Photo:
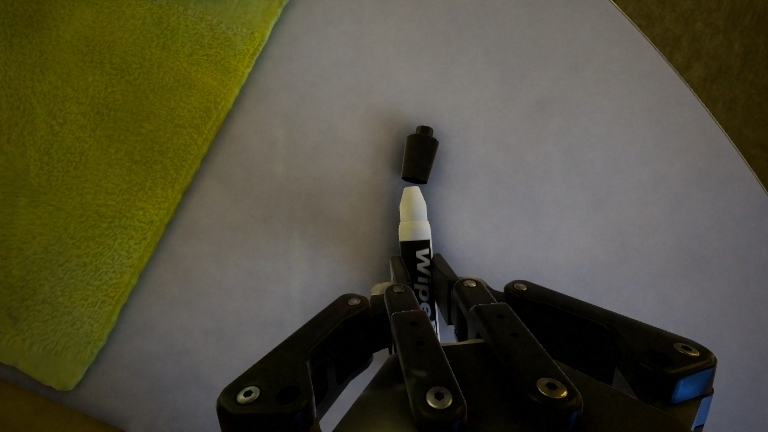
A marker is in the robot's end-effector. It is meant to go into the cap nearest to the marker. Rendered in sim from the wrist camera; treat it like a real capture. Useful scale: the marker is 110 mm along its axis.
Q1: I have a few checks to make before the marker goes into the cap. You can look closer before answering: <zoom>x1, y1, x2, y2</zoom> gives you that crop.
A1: <zoom>360, 170, 470, 280</zoom>
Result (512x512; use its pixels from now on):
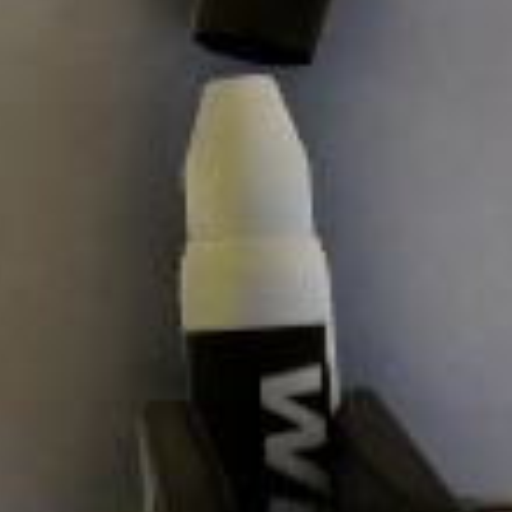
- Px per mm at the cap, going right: 8.3
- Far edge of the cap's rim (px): (250, 60)
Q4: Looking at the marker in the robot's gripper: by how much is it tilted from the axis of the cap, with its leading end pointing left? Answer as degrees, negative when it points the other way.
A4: 16
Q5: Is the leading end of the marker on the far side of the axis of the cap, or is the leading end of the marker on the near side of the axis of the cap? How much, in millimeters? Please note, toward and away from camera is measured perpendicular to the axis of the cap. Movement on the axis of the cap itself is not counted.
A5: Can't tell exactly from this view: probably between 6 mm to the near side and 5 mm to the far side. I'd look again from closer, or from another side.
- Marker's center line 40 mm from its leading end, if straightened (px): (168, 419)
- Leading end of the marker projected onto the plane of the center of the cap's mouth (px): (249, 38)
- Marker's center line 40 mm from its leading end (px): (263, 426)
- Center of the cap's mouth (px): (253, 47)
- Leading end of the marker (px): (239, 82)
